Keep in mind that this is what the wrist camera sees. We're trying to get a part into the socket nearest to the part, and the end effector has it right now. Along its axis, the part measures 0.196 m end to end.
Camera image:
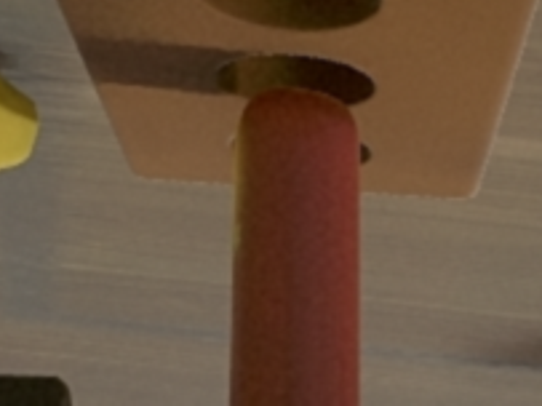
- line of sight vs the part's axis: 67°
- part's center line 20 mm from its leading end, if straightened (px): (285, 262)
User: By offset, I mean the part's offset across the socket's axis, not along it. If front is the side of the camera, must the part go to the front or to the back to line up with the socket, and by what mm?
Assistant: To the back, 2.1 mm.
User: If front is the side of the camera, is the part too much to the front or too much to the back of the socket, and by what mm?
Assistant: Too much to the front, 2.1 mm.
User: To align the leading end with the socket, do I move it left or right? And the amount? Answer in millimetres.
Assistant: 0.5 mm left
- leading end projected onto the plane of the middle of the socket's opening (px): (299, 77)
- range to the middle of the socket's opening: 17.9 cm
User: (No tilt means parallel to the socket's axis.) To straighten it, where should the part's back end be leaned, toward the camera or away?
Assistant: It should be leaned away from the camera.
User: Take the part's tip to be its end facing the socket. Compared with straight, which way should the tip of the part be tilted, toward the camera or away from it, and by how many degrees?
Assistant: Toward the camera, 3°
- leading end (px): (297, 95)
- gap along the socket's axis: 2.3 mm
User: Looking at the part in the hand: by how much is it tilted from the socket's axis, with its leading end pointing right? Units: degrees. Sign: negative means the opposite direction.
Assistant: 1
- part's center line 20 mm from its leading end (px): (282, 259)
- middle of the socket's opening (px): (294, 83)
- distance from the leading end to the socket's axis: 2.1 mm
